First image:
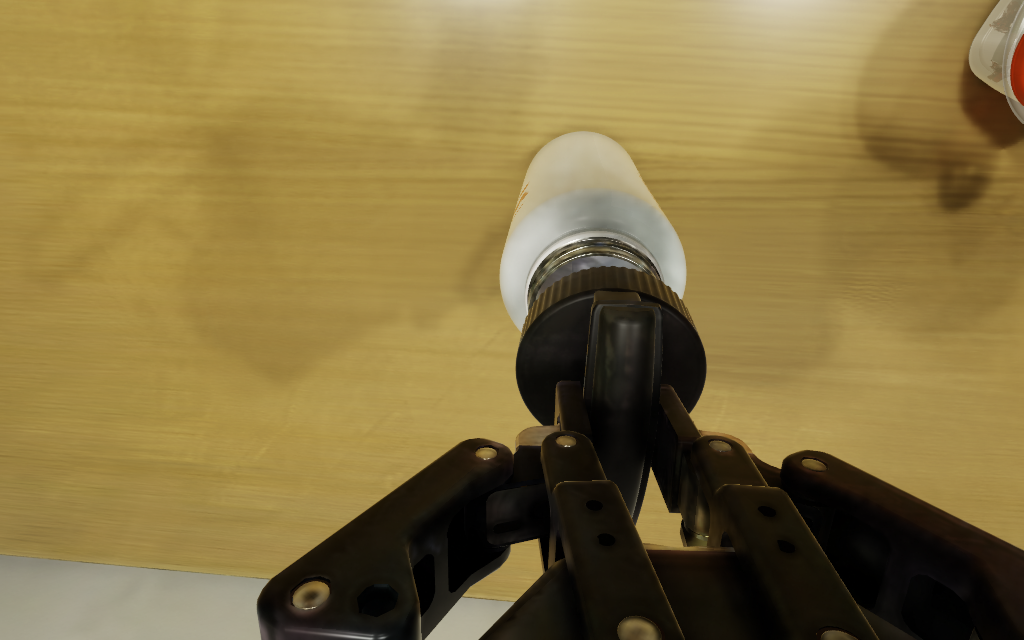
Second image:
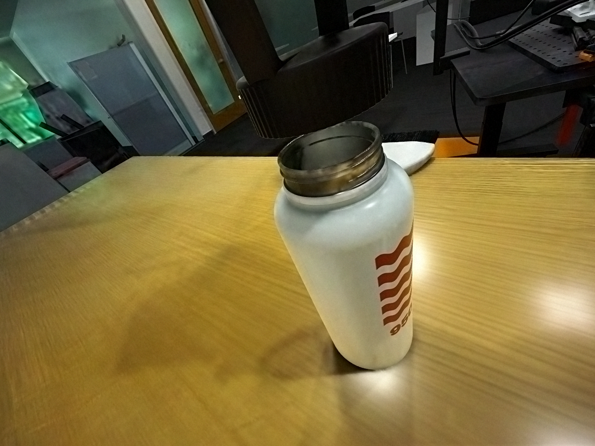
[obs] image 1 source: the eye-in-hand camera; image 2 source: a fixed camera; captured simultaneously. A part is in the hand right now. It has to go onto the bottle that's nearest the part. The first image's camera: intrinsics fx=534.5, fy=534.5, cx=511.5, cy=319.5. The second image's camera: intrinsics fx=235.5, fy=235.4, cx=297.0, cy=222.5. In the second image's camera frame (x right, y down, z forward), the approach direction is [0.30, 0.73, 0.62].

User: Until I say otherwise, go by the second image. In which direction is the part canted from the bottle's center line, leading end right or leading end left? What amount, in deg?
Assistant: right, 1°

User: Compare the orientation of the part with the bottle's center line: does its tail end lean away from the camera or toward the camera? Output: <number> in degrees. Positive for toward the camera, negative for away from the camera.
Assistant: -1

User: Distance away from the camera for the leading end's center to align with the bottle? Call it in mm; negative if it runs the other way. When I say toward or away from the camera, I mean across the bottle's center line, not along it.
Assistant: 3.7

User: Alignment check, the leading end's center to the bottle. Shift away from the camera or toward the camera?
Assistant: away

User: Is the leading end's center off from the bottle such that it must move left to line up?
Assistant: yes

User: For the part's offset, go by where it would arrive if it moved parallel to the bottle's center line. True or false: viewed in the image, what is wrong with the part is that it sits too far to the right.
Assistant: True
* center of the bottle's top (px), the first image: (596, 316)
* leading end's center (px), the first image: (606, 345)
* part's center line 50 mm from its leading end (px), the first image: (613, 423)
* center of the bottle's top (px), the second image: (325, 143)
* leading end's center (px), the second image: (319, 107)
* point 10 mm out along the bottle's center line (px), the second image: (321, 125)
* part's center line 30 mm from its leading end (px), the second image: (300, 34)
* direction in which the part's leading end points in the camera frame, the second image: [0.32, 0.73, 0.60]
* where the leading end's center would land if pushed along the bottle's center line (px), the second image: (328, 145)
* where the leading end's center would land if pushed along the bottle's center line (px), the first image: (602, 321)

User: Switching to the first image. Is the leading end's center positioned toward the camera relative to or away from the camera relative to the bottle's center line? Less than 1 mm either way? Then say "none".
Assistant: away

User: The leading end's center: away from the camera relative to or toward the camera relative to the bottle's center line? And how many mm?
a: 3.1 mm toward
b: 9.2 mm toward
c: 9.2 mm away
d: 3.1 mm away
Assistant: d
